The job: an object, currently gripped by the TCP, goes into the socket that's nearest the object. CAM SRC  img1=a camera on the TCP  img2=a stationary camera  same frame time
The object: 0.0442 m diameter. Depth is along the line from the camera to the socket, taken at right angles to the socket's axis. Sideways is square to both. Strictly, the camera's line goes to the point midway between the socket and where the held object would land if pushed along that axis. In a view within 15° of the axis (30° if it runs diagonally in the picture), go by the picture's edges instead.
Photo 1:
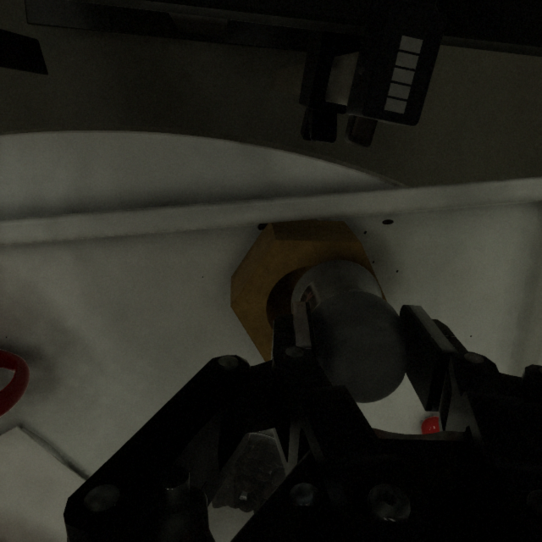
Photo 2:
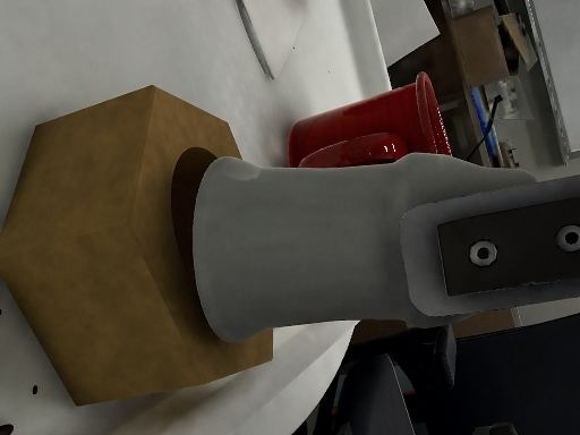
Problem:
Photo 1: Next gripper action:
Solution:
Tilt the object's tail end 11° away from the viewer, pivoting on its leading end. Move the object 11.9 mm to the left and 1.0 mm away from the viewer. Then guide it straight in.
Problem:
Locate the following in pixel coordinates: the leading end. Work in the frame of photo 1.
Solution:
[336, 303]
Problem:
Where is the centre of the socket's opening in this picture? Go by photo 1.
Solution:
[311, 307]
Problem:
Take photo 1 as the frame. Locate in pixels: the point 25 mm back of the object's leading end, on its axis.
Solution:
[344, 321]
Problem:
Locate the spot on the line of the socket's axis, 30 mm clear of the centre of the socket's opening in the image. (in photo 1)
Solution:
[323, 340]
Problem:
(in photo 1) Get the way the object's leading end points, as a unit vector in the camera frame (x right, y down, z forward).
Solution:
[0.00, -0.23, 0.97]
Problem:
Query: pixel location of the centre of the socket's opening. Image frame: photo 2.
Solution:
[219, 233]
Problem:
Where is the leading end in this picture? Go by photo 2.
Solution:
[227, 249]
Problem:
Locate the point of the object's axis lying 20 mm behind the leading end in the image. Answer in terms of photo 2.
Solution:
[308, 245]
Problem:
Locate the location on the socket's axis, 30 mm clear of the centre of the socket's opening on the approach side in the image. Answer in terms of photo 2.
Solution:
[327, 205]
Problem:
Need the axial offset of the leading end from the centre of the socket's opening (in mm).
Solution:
6.3
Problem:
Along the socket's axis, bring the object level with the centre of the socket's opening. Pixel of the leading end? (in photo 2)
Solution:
[204, 254]
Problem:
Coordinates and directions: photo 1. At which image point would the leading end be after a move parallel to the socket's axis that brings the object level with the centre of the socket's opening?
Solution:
[333, 297]
